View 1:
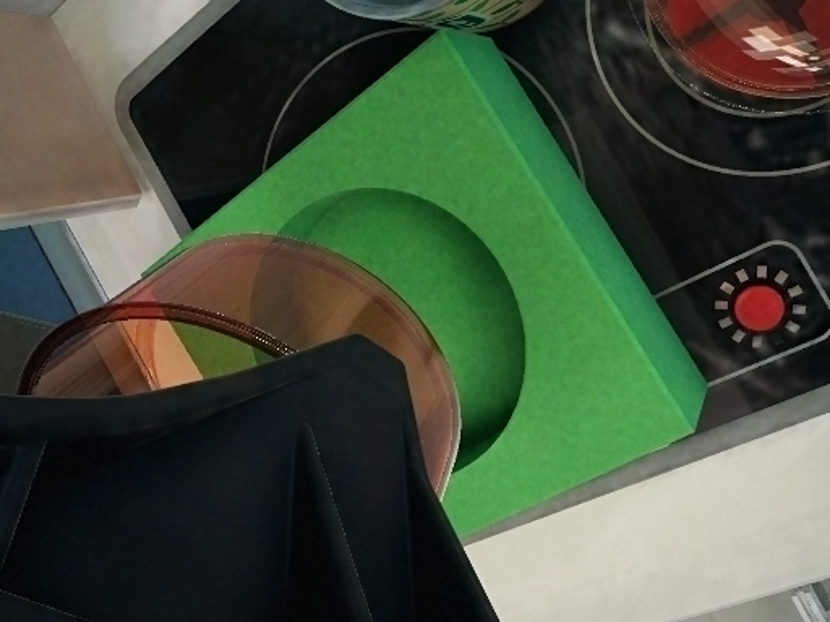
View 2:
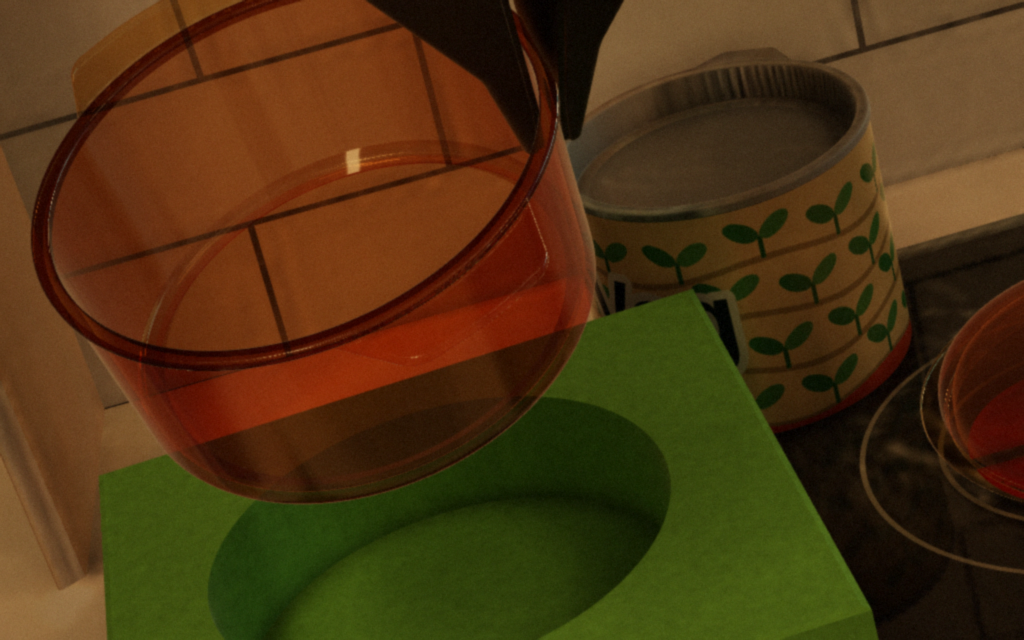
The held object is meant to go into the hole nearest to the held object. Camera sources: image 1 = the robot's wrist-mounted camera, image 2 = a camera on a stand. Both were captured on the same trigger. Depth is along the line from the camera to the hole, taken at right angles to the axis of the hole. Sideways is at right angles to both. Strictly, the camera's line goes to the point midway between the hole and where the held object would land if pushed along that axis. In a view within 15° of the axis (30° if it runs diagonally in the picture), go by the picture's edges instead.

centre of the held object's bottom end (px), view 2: (366, 320)
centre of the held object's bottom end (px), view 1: (294, 388)
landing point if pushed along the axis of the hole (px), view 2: (434, 529)
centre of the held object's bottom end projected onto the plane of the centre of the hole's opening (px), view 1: (376, 341)
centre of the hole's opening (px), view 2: (437, 529)
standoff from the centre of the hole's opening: 42.8 mm
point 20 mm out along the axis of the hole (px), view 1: (343, 360)
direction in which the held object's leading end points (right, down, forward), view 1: [0.30, -0.49, 0.82]

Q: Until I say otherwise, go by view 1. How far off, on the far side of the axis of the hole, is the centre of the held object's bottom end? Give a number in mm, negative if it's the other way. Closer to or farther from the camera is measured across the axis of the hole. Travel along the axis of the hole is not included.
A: 0.4

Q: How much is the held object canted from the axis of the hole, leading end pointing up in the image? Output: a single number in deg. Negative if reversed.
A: 15.9

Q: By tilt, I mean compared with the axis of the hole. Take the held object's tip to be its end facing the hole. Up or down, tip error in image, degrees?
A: Up 15.9°
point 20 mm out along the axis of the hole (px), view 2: (406, 434)
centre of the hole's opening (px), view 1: (378, 340)

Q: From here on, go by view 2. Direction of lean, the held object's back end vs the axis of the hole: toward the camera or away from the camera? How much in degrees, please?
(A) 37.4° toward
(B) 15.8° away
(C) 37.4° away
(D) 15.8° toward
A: D
